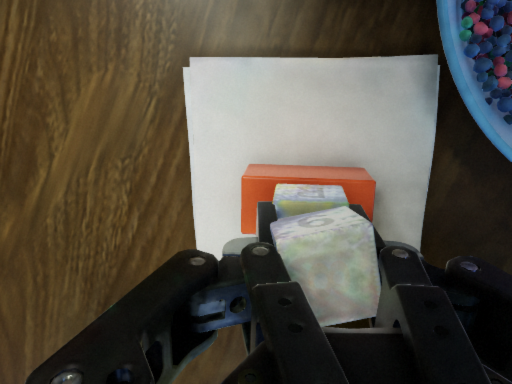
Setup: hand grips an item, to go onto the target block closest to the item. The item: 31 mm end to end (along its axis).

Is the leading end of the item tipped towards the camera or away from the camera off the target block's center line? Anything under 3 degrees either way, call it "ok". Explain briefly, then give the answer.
Leading end at [313, 251]
30 mm back along its center line: [331, 279]
If it were straight, that would be at [317, 289]
The difference has a component of 8.1 px towards the camera
At about 3.05 px/mm, that's 8.1 / 3.05 = 2.7 mm
Its rear end leans asin(2.7 / 30) = 5° that way, so its leading end points away from the camera
Answer: away
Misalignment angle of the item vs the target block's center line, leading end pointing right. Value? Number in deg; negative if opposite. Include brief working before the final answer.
Leading end at [313, 251]
30 mm back along its center line: [331, 279]
If it were straight, that would be at [317, 289]
The difference has a component of 14.7 px right
At about 3.36 px/mm, that's 14.7 / 3.36 = 4.4 mm
Its rear end leans asin(4.4 / 30) = 8° that way, so its leading end points left
Answer: -8
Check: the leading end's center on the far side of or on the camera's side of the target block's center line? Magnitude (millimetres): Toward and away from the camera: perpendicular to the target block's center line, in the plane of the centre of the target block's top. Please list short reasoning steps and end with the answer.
Leading end at [313, 251], target block at [309, 238]
Gap along the axis ≈ 9.2 mm
Pushed straight on, it lands at [312, 242]
Its miss has a component of 4.4 px away from the camera
Scale that way ≈ 2.41 px/mm
Offset = 4.4 / 2.41 = 1.8 mm
Answer: far side, 1.8 mm
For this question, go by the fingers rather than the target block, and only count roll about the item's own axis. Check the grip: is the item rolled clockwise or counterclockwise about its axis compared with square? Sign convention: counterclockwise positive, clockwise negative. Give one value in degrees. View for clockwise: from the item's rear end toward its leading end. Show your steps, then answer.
Across its leading end, its midline runs from [274, 258] to [352, 244]
Square in the fingers, that would run from [273, 250] to [352, 251]
So it's rolled about 11° counterclockwise
Answer: +11
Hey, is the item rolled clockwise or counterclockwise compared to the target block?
counterclockwise
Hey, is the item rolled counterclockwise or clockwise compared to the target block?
counterclockwise
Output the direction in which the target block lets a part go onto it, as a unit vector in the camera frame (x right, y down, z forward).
[0.09, -0.25, 0.96]
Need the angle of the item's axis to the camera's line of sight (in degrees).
19 degrees
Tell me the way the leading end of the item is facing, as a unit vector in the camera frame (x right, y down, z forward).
[-0.04, -0.14, 0.99]
